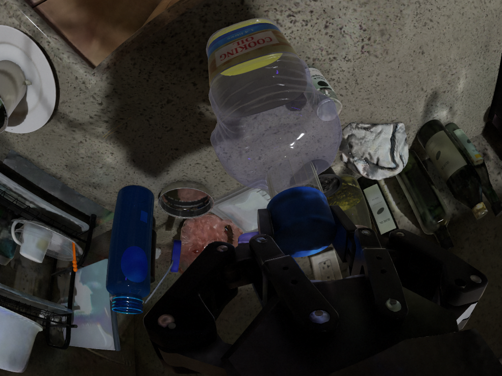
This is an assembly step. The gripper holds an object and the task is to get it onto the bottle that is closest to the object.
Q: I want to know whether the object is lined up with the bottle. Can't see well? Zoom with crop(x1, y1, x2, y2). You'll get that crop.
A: crop(250, 150, 360, 260)
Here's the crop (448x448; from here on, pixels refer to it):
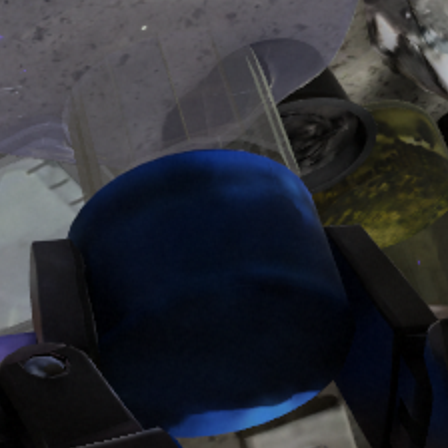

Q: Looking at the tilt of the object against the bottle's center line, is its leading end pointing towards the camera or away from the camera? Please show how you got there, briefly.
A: If it were straight, the object would be seen about 61° from end-on
It's seen about 52° from end-on
Its tail end leans 61 - 52 = 9° towards the camera, so its leading end points away from the camera
=> Away

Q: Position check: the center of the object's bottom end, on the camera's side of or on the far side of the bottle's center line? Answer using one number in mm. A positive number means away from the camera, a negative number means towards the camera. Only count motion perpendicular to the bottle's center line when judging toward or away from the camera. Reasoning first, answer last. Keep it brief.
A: Leading end at (189, 234), bottle at (195, 201)
Gap along the axis ≈ 5.7 mm
Pushed straight on, it lands at (182, 206)
Its miss has a component of 0.8 px away from the camera
Scale that way ≈ 3.1 px/mm
Offset = 0.8 / 3.1 = 0.3 mm
=> 0.3

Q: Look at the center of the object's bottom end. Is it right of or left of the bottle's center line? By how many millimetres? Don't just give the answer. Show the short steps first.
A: Leading end at (189, 234), bottle at (195, 201)
Gap along the axis ≈ 5.7 mm
Pushed straight on, it lands at (182, 206)
Its miss has a component of 14.2 px left
Scale that way ≈ 6.01 px/mm
Offset = 14.2 / 6.01 = 2.4 mm
=> Left, 2.4 mm

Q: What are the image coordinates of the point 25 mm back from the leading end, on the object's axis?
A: (220, 362)

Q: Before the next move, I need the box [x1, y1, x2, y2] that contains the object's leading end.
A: [63, 144, 312, 310]

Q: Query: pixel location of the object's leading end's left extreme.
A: (66, 266)

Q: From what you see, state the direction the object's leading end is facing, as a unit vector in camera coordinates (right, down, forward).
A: [-0.07, -0.71, 0.70]

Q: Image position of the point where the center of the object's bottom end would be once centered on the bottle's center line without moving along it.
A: (203, 230)

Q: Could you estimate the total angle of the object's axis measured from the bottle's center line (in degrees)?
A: 9°
